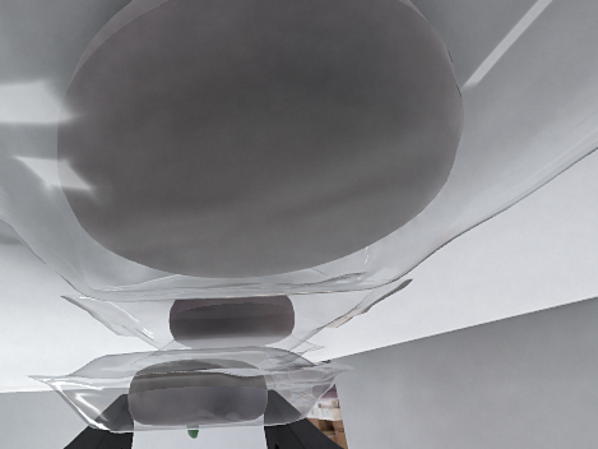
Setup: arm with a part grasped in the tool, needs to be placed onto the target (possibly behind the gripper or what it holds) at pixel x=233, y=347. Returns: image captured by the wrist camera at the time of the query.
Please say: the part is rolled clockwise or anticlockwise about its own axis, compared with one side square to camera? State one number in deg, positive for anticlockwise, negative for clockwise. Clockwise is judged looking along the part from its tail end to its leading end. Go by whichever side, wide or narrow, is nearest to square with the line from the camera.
2
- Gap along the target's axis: 4 mm

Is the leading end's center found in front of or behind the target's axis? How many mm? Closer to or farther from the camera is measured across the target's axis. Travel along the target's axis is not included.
Can't tell exactly from this view: probably between 5 mm in front and 8 mm behind. I'd look again from closer, or from another side.
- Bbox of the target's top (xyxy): [146, 329, 331, 359]
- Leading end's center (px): [196, 362]

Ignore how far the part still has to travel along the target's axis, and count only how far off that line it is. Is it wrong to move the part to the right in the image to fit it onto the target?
No

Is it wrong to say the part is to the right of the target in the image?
Yes
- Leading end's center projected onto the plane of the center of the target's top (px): [196, 349]

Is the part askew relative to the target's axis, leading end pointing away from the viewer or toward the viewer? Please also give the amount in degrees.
4 deg away

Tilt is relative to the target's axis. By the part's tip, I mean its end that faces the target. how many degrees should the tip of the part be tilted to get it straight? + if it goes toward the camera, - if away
+4°
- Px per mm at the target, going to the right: 3.1

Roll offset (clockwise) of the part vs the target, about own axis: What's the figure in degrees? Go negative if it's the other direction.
1
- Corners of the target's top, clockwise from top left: [146, 338], [331, 329], [291, 353], [169, 359]
